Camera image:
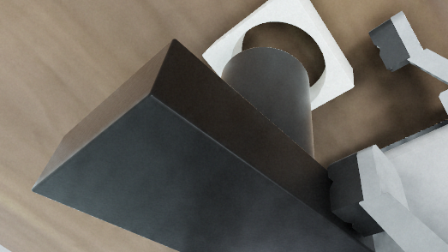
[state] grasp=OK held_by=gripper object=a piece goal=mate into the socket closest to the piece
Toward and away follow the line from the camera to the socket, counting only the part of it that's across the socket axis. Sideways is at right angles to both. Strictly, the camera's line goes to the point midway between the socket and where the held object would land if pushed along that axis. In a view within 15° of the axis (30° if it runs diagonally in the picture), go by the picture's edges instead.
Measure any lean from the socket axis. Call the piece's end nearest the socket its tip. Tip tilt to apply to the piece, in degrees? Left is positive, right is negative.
-12°
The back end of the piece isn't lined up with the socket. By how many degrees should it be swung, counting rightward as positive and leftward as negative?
-12°
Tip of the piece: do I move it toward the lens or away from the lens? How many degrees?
Away from the lens, 10°
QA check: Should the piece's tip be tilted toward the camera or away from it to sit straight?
The tip should be tilted 10° away from the camera.
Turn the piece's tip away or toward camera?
away
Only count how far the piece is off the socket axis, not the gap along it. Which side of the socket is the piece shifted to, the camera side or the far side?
The far side, 3.6 mm.
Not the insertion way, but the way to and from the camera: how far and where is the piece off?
3.6 mm too far from the camera
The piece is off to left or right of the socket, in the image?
Left
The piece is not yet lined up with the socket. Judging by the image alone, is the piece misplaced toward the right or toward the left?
Toward the left
